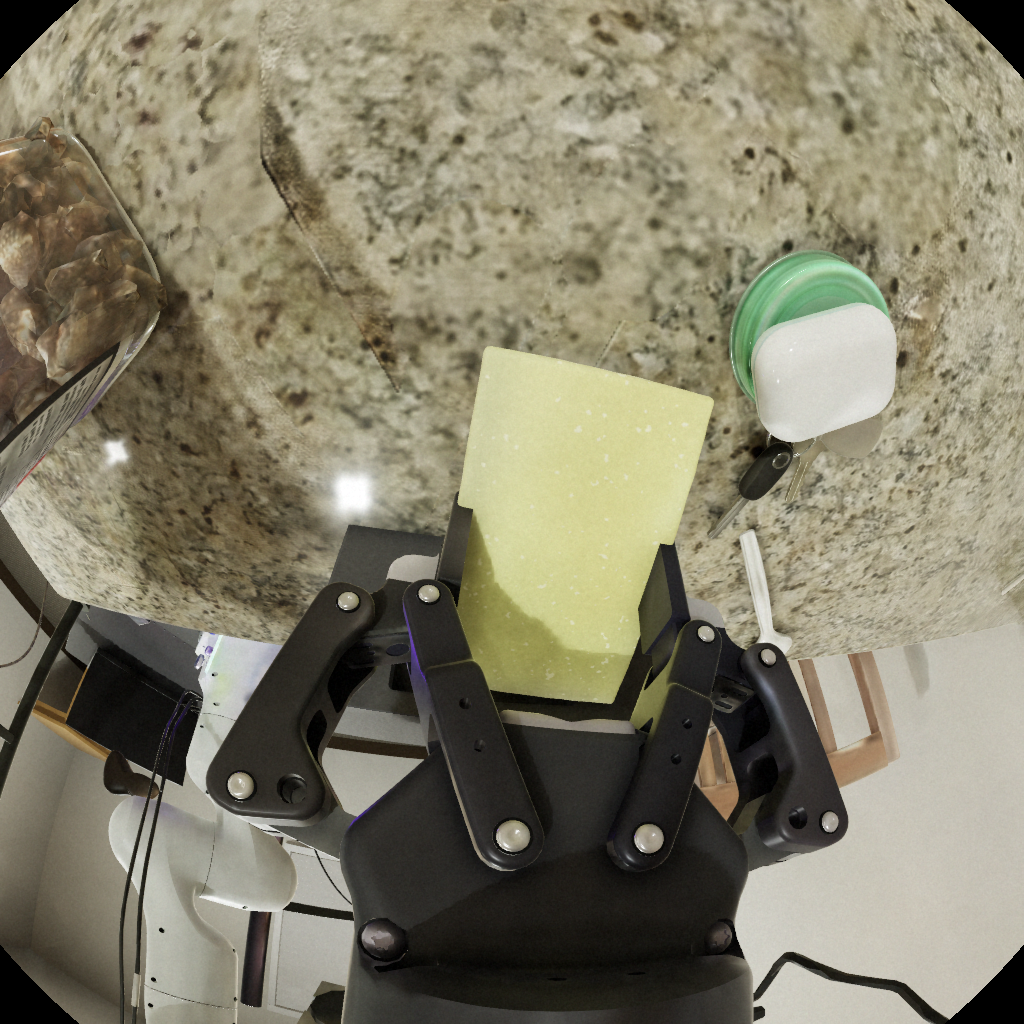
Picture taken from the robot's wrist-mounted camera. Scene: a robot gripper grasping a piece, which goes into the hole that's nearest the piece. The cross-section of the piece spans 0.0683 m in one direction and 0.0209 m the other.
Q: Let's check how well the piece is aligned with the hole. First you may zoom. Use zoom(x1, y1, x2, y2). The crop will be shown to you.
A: zoom(250, 240, 830, 820)
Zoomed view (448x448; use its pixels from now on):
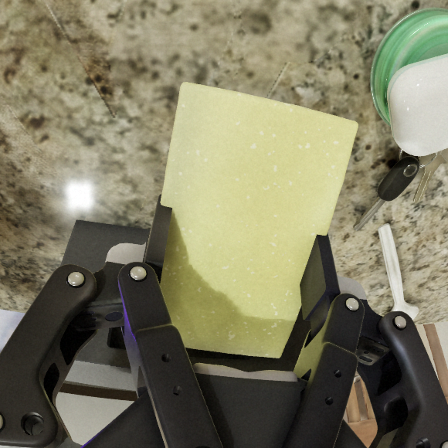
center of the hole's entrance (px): (181, 333)
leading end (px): (211, 339)
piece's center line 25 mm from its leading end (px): (222, 298)
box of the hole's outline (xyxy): [106, 304, 252, 360]
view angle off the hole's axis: 29°
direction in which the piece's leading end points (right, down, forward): [-0.19, 0.93, 0.33]
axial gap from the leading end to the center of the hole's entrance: 4.1 mm
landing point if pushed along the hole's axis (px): (210, 342)

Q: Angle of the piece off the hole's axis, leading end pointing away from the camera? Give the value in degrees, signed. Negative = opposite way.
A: -22

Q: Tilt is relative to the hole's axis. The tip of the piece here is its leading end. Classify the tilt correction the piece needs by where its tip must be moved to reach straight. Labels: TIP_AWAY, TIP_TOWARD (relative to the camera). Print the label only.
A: TIP_AWAY

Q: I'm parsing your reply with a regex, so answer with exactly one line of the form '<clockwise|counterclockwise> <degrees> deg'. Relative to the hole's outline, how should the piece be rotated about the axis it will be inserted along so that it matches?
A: counterclockwise 4 deg

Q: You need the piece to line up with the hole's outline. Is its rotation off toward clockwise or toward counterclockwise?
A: It's off toward clockwise.

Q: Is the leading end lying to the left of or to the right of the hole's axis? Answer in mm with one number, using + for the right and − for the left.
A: 15.1
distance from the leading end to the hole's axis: 15.1 mm
